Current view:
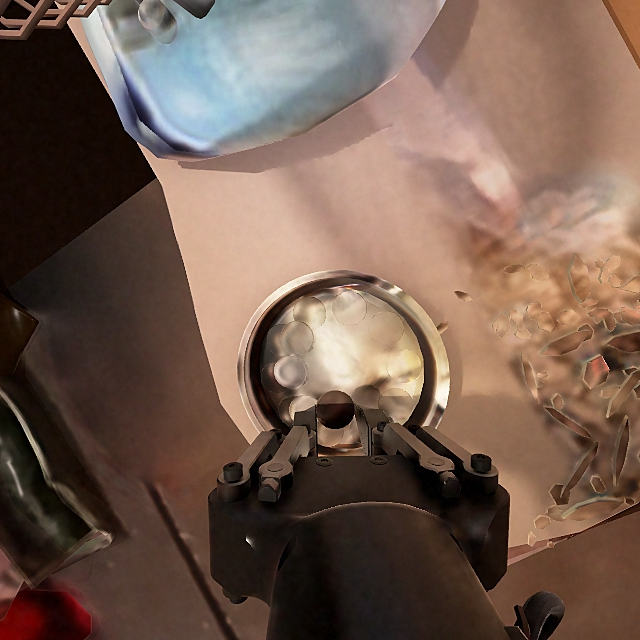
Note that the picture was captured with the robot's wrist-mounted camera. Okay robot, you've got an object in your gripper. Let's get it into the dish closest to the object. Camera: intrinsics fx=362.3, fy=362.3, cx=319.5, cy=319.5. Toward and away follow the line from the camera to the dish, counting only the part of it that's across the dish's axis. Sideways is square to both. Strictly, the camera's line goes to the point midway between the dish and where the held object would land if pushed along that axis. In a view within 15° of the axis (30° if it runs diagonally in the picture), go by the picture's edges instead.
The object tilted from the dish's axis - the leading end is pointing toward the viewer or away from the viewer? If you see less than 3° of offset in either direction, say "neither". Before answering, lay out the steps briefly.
Leading end at (335, 409)
10 mm back along its center line: (336, 414)
If it were straight, that would be at (332, 415)
The difference has a component of 1.8 px toward the viewer
At about 1.56 px/mm, that's 1.8 / 1.56 = 1.2 mm
Its back end leans asin(1.2 / 10) = 7° that way, so its leading end points away from the viewer
Final answer: Away
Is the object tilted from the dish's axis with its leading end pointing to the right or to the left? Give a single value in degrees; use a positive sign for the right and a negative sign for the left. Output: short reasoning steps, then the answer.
Leading end at (335, 409)
10 mm back along its center line: (336, 414)
If it were straight, that would be at (332, 415)
The difference has a component of 3.0 px to the right
At about 1.68 px/mm, that's 3.0 / 1.68 = 1.8 mm
Its back end leans asin(1.8 / 10) = 10° that way, so its leading end points to the left
Final answer: -10
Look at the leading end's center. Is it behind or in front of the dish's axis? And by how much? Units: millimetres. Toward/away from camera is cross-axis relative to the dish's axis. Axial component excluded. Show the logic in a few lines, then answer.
Leading end at (335, 409), dish at (337, 377)
Gap along the axis ≈ 26.3 mm
Pushed straight in, it lands at (340, 395)
Its miss has a component of 14.6 px away from the viewer
Scale that way ≈ 1.37 px/mm
Offset = 14.6 / 1.37 = 10.7 mm
Final answer: 10.7 mm behind
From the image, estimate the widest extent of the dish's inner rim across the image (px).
200
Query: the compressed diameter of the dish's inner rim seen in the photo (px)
189
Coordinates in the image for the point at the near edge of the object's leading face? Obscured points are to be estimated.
(342, 391)
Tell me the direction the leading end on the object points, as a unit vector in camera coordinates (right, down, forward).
[-0.02, -0.10, 0.99]
